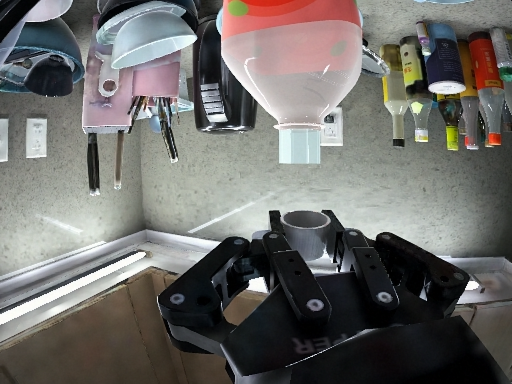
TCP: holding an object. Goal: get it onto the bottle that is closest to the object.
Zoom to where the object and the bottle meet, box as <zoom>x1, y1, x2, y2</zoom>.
<zoom>220, 130, 360, 270</zoom>
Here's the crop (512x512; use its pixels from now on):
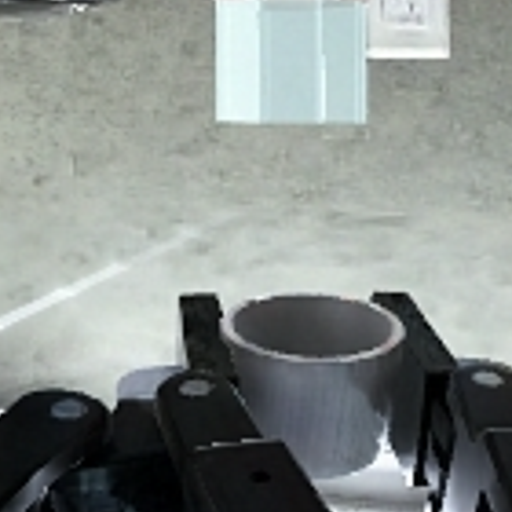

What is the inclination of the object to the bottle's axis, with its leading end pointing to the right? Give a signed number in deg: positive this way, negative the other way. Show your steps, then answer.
Leading end at (312, 322)
20 mm back along its center line: (304, 423)
If it were straight, that would be at (308, 430)
The difference has a component of 3.6 px to the left
At about 5.54 px/mm, that's 3.6 / 5.54 = 0.6 mm
Its rear end leans asin(0.6 / 20) = 2° that way, so its leading end points to the right
Final answer: 2

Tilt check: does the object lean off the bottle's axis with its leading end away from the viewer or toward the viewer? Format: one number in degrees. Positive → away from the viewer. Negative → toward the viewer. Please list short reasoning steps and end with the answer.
Leading end at (312, 322)
20 mm back along its center line: (304, 423)
If it were straight, that would be at (308, 430)
The difference has a component of 5.9 px away from the viewer
At about 1.98 px/mm, that's 5.9 / 1.98 = 3.0 mm
Its rear end leans asin(3.0 / 20) = 9° that way, so its leading end points toward the viewer
Final answer: -9

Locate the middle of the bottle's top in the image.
(291, 121)

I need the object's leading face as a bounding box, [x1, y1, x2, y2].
[220, 289, 404, 361]

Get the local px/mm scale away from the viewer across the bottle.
0.1

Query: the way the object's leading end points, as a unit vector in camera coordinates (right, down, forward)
[-0.01, -0.96, -0.29]

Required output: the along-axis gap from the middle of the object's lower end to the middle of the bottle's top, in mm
34.2

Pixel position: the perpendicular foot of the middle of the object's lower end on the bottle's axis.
(288, 315)

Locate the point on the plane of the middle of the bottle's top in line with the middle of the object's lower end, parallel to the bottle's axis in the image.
(316, 122)
